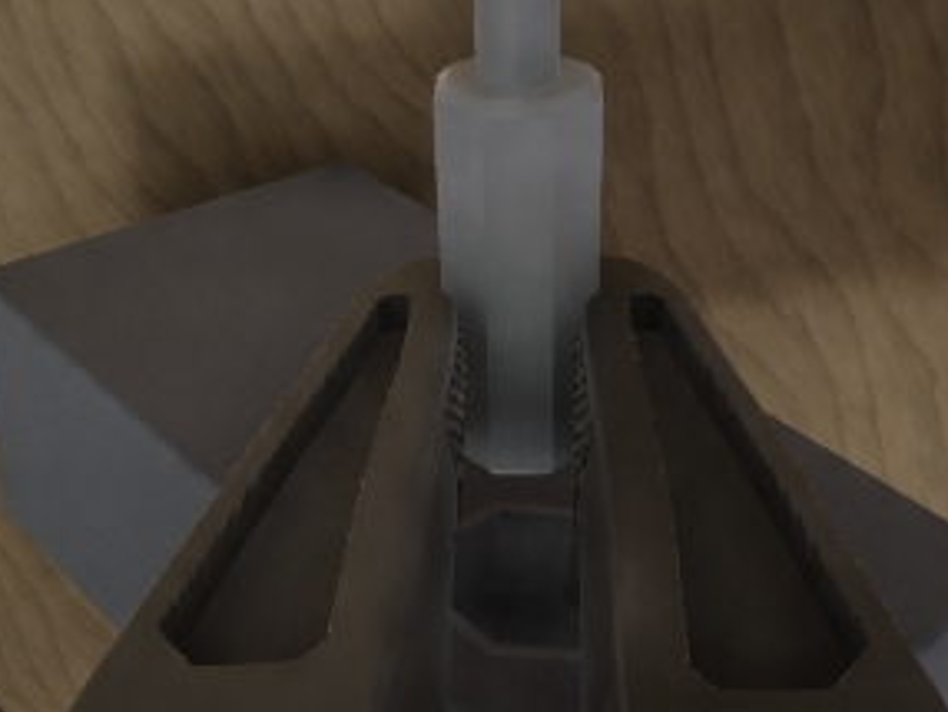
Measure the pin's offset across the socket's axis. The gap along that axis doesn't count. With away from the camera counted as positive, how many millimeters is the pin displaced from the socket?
5 mm
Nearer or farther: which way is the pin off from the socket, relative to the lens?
Farther
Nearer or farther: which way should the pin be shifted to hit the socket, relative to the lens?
Nearer
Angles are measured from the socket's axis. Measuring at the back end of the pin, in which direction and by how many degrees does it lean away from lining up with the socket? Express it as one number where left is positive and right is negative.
+6.3°
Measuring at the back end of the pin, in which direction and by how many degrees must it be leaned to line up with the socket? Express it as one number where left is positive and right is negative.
-6.3°
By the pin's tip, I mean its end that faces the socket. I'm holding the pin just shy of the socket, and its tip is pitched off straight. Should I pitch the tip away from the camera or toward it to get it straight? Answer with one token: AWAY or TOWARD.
AWAY
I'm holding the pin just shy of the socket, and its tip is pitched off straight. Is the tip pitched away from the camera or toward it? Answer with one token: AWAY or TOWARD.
TOWARD
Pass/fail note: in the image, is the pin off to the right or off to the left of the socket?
Off to the left
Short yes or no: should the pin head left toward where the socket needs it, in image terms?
No
